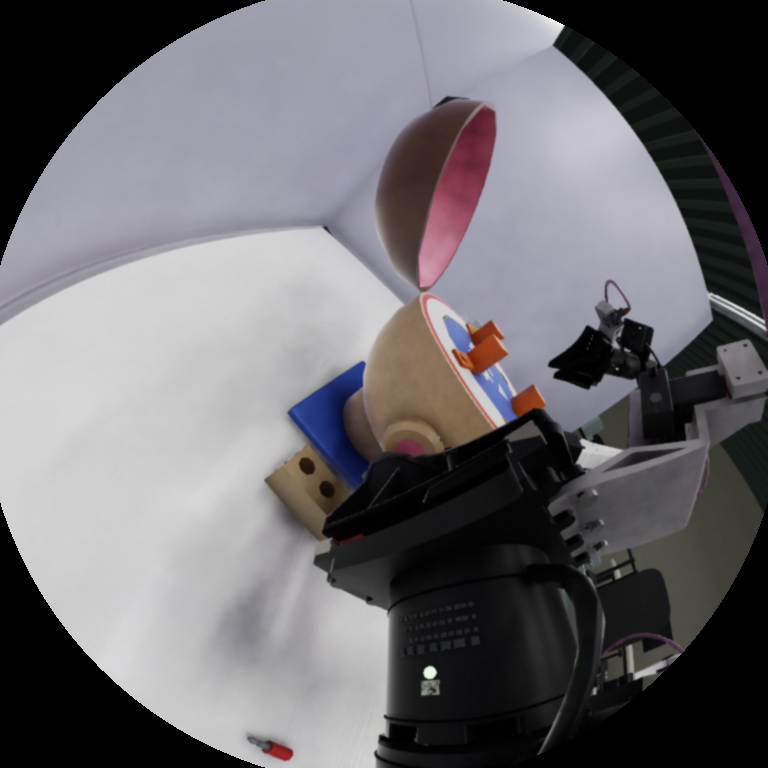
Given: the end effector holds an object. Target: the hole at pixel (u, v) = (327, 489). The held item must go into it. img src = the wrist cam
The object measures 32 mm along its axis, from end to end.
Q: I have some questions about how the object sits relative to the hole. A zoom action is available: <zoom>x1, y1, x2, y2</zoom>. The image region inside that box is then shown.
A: <zoom>290, 430, 390, 530</zoom>
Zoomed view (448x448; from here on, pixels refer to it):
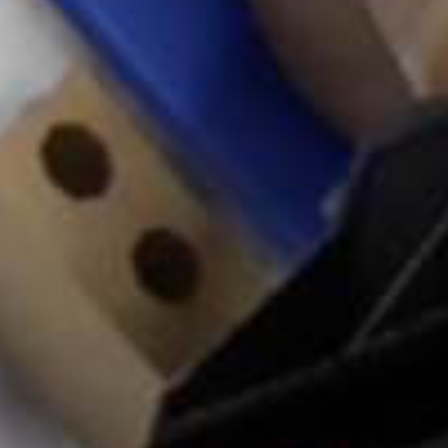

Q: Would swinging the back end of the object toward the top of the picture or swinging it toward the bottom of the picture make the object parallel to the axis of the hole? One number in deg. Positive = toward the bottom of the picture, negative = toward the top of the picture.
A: -6

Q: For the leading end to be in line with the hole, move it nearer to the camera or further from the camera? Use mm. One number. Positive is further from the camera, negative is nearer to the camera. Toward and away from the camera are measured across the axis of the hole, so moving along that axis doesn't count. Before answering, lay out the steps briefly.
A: Leading end at [327, 211], hole at [166, 265]
Gap along the axis ≈ 25.0 mm
Pushed straight in, it lands at [234, 258]
Its miss has a component of 63.1 px further from the camera
Scale that way ≈ 4.52 px/mm
Offset = 63.1 / 4.52 = 14.0 mm
Answer: -14.0

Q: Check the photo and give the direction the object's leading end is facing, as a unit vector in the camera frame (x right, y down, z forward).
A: [-0.76, 0.46, 0.46]

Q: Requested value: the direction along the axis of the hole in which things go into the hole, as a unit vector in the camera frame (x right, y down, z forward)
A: [-0.68, 0.54, 0.49]

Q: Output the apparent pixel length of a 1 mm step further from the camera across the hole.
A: 4.7

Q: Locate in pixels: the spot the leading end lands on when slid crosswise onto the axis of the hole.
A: [258, 218]
